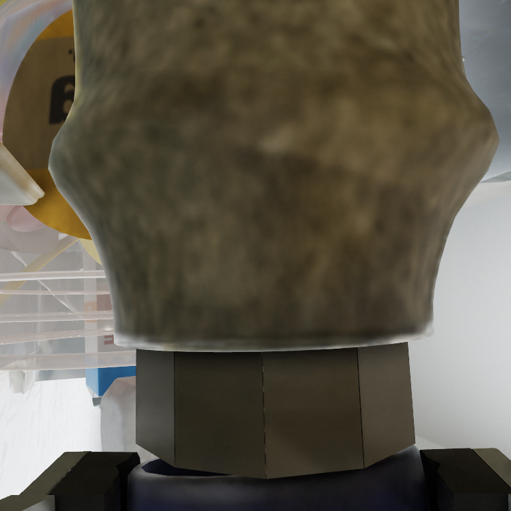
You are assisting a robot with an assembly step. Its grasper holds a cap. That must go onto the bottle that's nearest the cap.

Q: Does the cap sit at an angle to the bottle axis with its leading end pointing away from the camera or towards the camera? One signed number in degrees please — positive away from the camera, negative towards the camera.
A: 13.4

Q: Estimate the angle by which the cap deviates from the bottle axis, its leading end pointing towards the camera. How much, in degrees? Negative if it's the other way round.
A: -13.4

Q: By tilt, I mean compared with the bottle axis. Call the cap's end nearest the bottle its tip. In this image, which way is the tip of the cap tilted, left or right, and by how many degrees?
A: Left, 3.6 degrees

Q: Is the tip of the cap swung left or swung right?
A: It's swung left.

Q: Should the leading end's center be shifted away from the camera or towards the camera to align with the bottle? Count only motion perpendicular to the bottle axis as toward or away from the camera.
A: Towards

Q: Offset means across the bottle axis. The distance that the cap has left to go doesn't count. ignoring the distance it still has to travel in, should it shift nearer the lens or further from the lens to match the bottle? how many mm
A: nearer the lens, 8.0 mm

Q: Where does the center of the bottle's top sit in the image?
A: (275, 419)

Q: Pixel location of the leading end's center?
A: (272, 451)

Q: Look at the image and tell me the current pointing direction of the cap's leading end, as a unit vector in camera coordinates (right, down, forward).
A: [-0.08, -0.93, 0.35]

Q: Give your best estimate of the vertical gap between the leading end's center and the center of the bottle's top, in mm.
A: 8.6

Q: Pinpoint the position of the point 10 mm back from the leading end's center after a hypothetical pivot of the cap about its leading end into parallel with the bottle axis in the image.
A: (274, 503)

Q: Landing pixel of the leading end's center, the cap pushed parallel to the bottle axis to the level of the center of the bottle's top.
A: (271, 408)
